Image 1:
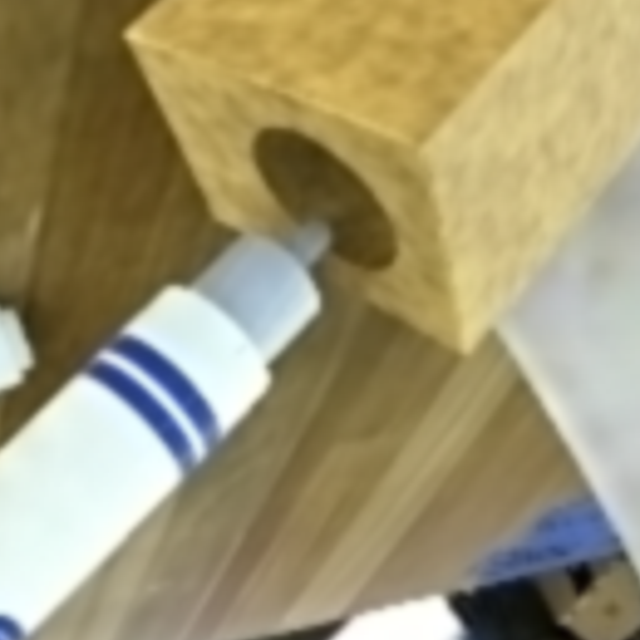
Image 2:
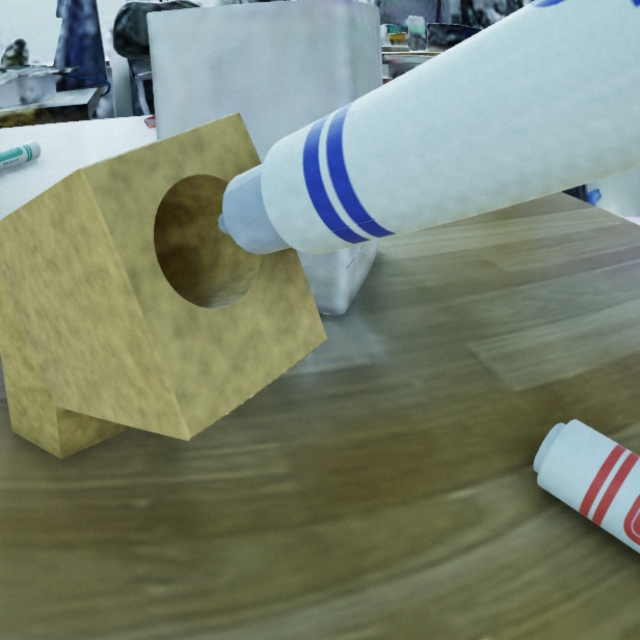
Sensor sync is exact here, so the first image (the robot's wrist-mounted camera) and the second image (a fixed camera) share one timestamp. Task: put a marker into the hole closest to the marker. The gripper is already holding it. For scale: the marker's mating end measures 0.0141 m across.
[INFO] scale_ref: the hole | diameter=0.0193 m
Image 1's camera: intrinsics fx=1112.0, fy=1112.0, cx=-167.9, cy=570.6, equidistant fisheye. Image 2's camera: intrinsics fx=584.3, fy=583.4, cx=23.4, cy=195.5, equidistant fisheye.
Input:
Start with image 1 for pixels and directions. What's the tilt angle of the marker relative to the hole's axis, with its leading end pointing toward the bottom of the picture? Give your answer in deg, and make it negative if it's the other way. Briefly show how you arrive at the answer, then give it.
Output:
Leading end at [325, 226]
30 mm back along its center line: [133, 423]
If it were straight, that would be at [132, 427]
The difference has a component of 2.3 px toward the top of the picture
At about 10.33 px/mm, that's 2.3 / 10.33 = 0.2 mm
Its back end leans asin(0.2 / 30) = 0° that way
Final answer: 0
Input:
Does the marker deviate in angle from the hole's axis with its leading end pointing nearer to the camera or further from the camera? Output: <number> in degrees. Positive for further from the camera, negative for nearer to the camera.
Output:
4
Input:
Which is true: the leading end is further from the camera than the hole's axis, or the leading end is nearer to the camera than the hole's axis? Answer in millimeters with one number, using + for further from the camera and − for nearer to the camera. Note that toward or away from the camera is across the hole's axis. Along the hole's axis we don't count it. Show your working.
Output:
Image 1: leading end at [325, 226], hole at [323, 199]
Image 2: leading end at [222, 224], hole at [211, 240]
Let g be the gap along the axis, d the offset away from image 1's camera, and s the offset downward in image 1
s ≈ 2.0 mm
In image 1 it looks 1.9 mm out along the axis: 0.9 g + 0.43 d = 1.9
In image 2 it looks -1.7 mm across the axis (down is positive): 0.49 d - 0.87 s = -1.7
Solving: g = 2.1 mm, d = 0.1 mm
Final answer: 0.1
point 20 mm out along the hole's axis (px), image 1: [200, 328]
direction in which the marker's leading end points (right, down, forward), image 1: [0.71, -0.70, -0.04]
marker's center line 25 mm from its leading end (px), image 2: [350, 177]
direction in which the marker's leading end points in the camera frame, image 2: [-0.26, 0.24, 0.94]
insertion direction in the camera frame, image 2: [-0.32, 0.22, 0.92]
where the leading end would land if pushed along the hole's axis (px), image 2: [213, 227]
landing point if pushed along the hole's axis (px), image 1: [337, 213]
